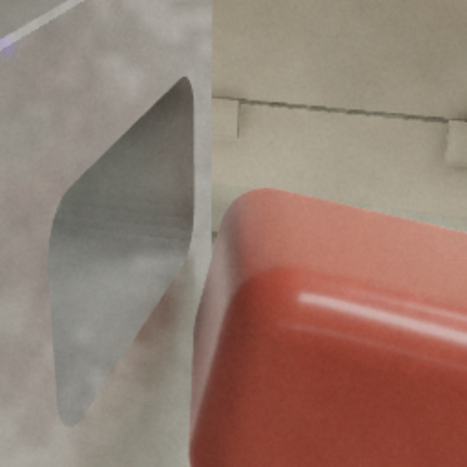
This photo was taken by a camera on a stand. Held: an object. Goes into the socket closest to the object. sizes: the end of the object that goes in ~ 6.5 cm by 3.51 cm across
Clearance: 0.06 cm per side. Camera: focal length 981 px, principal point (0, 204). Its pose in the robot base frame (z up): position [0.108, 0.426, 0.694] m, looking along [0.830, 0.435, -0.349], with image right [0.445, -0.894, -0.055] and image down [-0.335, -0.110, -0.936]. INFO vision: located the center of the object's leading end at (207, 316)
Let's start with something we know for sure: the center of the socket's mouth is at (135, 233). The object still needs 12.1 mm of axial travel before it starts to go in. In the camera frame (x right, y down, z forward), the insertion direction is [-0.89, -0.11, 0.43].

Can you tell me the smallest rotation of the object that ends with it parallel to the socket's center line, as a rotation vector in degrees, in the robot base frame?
[-13, 0, -13]

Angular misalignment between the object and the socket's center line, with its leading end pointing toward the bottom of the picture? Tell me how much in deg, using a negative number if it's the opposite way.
-6

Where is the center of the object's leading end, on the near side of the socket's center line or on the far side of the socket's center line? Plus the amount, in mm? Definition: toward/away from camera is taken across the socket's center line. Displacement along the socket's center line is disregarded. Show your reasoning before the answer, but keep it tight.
Leading end at (207, 316), socket at (135, 233)
Gap along the axis ≈ 12.1 mm
Pushed straight in, it lands at (133, 304)
Its miss has a component of 7.3 px to the far side
Scale that way ≈ 1.91 px/mm
Offset = 7.3 / 1.91 = 3.8 mm
=> 3.8 mm to the far side

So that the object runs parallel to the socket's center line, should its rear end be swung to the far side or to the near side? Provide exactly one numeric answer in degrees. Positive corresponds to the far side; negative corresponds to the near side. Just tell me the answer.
-17

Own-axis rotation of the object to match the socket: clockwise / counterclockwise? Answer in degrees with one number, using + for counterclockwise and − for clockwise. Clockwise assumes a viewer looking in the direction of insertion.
13

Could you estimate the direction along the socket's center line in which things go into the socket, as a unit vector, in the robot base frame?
[0.00, 1.00, 0.00]

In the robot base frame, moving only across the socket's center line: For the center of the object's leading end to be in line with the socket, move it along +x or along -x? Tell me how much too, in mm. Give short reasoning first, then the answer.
Move toward the bottom of the picture ≈ -11.2 mm, along [-0.43, 0.00, -0.90]
Move to the far side ≈ -3.8 mm, along [0.90, 0.00, -0.43]
x: -11.2 × -0.43 + -3.8 × 0.9 = 1.4 mm
=> 1.4 mm +x
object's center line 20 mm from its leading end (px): (337, 349)
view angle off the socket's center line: 72°
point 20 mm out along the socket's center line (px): (263, 250)
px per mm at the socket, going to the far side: 2.0
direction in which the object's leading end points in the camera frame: [-0.96, -0.23, 0.15]
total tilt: 18°
